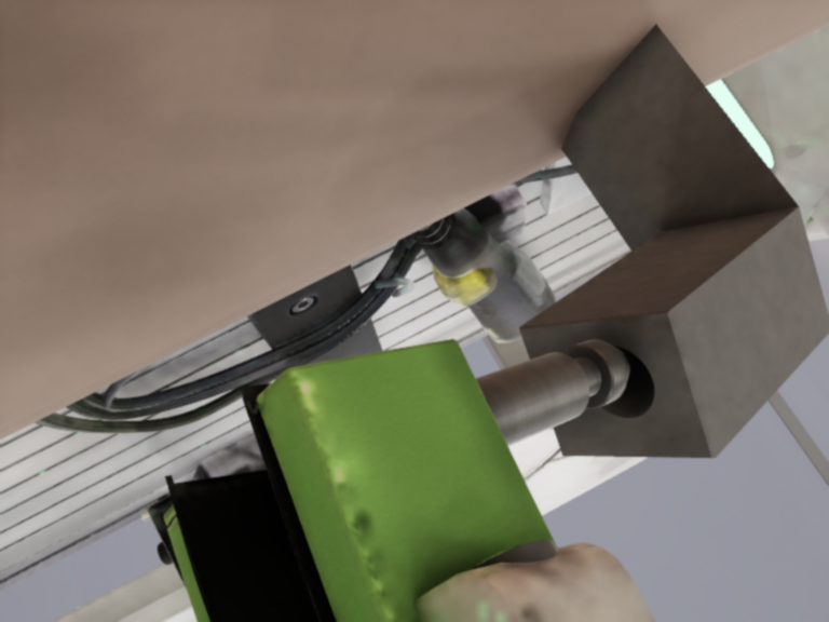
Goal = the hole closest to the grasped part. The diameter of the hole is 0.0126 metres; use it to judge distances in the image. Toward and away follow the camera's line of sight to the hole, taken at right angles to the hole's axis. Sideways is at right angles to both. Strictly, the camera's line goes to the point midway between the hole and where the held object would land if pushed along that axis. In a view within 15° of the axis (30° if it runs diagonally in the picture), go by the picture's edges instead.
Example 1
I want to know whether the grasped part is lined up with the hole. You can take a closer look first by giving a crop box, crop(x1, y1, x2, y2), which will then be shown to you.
crop(460, 220, 740, 500)
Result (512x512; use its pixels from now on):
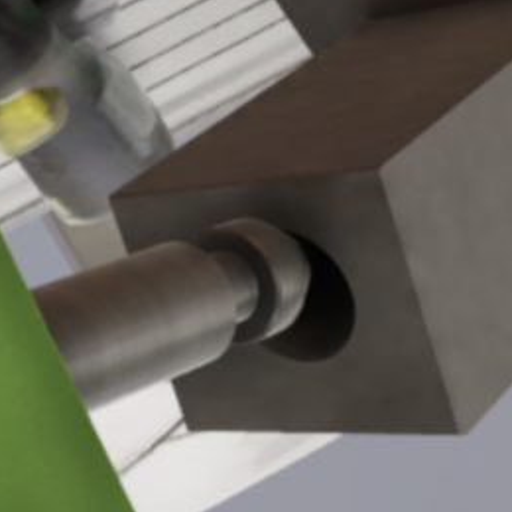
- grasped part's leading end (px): (279, 266)
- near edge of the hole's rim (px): (333, 259)
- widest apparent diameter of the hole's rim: 149 px
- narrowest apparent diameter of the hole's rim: 111 px
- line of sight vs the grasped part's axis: 36 deg
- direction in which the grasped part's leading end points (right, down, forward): [0.70, -0.17, 0.70]
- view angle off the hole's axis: 41 deg
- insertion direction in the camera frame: [0.65, -0.37, 0.67]
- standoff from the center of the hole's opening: 1.8 mm
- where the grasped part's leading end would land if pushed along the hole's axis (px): (290, 258)
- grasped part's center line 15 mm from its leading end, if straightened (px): (184, 345)
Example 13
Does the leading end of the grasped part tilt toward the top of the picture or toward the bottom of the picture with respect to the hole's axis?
down
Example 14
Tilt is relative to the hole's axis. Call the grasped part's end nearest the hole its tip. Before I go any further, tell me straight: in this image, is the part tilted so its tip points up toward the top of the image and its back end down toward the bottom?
No
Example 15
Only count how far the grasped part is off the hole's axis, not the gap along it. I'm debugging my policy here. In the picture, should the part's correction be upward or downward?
Downward
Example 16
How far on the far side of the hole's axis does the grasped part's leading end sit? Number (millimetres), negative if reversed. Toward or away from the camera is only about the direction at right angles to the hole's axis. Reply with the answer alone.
-2.9
